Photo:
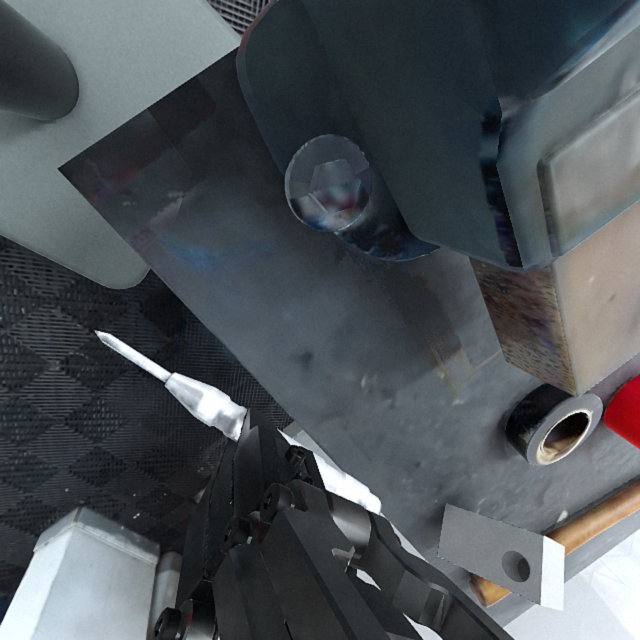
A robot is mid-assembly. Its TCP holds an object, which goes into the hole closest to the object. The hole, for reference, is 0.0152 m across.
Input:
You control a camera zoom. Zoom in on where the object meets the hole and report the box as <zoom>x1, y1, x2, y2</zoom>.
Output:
<zoom>300, 360, 580, 640</zoom>
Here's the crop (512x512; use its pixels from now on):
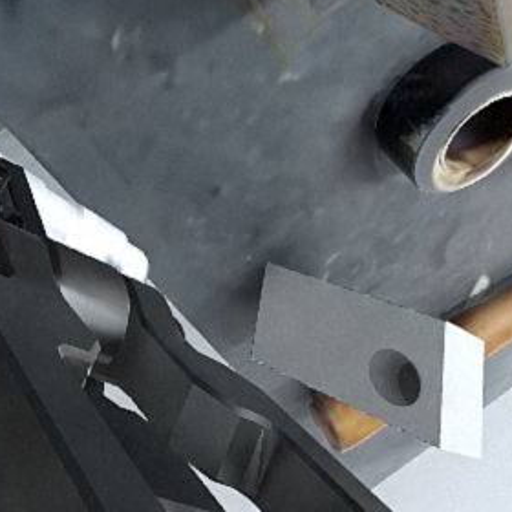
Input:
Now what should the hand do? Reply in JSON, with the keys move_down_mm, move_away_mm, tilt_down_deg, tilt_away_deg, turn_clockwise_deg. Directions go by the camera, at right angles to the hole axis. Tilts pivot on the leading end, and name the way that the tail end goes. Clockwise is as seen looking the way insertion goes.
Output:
{"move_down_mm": 0.8, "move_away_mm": -5.1, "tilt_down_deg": 10, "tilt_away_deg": -22, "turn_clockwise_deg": 0}
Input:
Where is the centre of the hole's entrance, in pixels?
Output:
[394, 376]
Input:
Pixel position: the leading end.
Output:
[137, 277]
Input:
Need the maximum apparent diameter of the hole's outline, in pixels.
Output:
64 px
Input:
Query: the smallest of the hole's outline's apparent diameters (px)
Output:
46 px
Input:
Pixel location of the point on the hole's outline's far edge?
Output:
[368, 367]
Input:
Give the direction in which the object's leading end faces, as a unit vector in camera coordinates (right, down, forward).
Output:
[0.81, 0.57, 0.10]
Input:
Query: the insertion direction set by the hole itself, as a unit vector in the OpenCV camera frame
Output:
[0.69, 0.52, 0.50]
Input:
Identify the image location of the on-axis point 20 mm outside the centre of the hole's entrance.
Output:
[368, 367]
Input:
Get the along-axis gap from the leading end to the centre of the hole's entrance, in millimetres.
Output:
129.9 mm
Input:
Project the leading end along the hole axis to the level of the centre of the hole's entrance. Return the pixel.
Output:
[377, 367]
